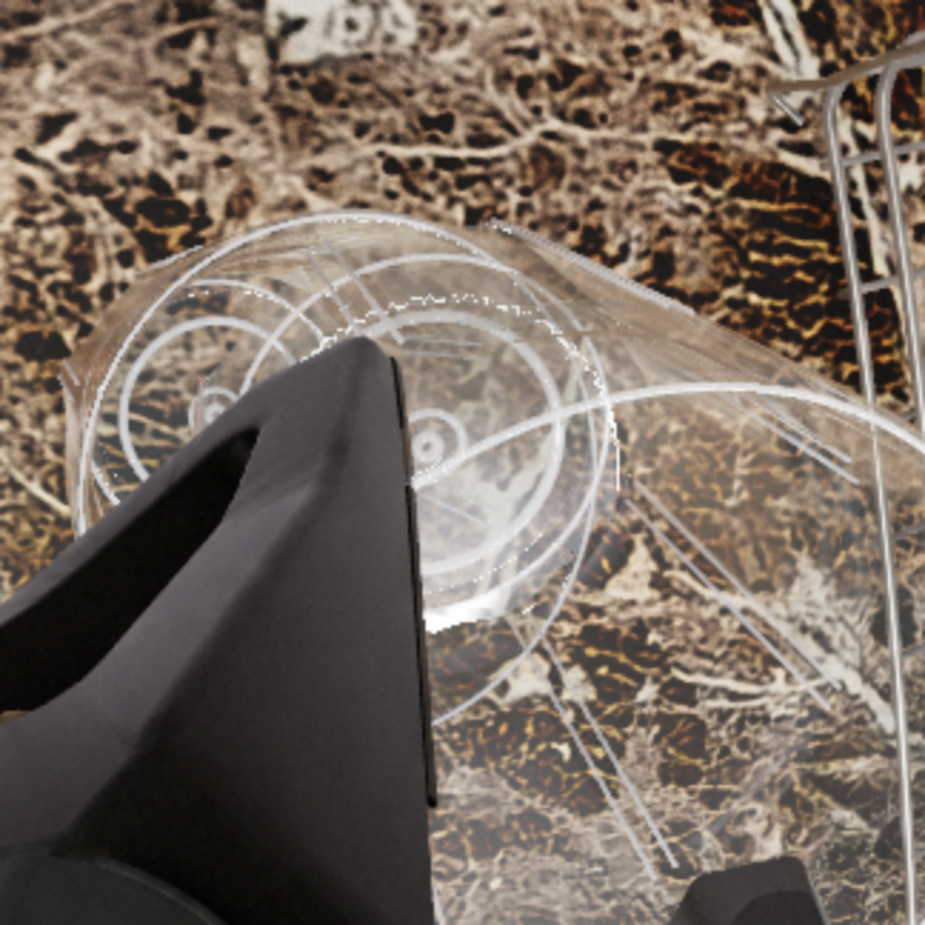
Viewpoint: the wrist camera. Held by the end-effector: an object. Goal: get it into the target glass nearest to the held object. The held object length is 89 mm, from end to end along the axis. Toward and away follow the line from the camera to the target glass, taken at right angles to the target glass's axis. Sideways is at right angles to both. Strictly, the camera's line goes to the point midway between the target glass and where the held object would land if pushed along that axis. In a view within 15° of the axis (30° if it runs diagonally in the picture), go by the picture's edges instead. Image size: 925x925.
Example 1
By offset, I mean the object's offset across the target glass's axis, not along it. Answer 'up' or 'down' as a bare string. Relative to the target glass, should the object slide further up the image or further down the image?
down

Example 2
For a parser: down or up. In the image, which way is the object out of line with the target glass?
up

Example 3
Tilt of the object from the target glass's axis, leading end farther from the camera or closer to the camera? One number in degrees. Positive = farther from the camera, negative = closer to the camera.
1

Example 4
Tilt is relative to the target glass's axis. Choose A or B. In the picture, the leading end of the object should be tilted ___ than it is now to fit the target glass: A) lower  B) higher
A

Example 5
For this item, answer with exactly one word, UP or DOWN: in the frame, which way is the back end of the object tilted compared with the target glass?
DOWN

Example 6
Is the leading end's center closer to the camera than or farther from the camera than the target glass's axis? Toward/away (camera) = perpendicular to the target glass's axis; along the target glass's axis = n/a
farther

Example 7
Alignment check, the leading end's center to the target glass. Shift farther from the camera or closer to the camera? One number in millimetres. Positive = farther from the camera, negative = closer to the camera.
-1

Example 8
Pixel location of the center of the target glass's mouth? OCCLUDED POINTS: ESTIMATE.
(352, 490)

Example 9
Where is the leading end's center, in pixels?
(424, 441)

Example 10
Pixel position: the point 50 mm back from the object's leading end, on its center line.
(526, 610)

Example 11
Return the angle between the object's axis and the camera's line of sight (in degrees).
26°

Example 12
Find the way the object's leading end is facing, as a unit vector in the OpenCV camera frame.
[-0.18, -0.43, 0.88]

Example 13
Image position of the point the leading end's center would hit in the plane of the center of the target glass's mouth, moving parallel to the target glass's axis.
(391, 428)
